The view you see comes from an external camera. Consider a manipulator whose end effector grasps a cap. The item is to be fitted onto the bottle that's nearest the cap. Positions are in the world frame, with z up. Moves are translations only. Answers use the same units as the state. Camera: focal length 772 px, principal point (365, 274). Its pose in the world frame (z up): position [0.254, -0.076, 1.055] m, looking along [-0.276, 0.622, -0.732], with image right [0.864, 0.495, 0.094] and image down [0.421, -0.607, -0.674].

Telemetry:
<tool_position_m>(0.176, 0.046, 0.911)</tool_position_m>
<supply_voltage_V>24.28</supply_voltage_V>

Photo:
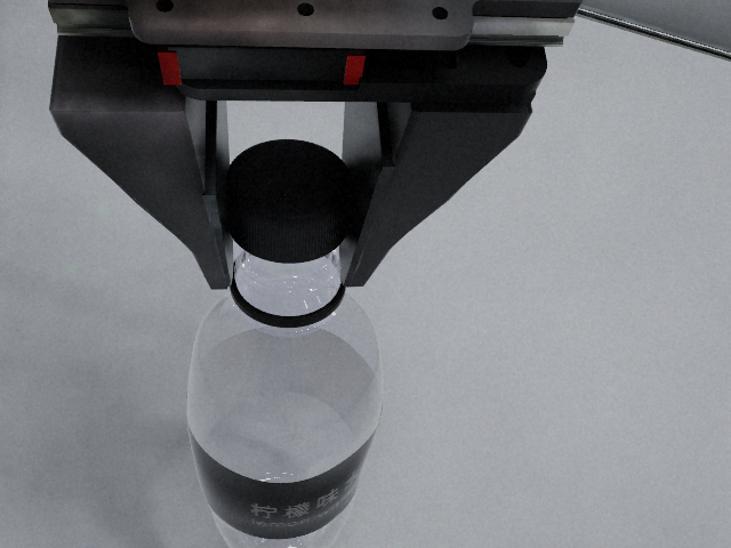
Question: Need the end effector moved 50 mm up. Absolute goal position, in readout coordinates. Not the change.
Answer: (0.176, 0.046, 0.961)
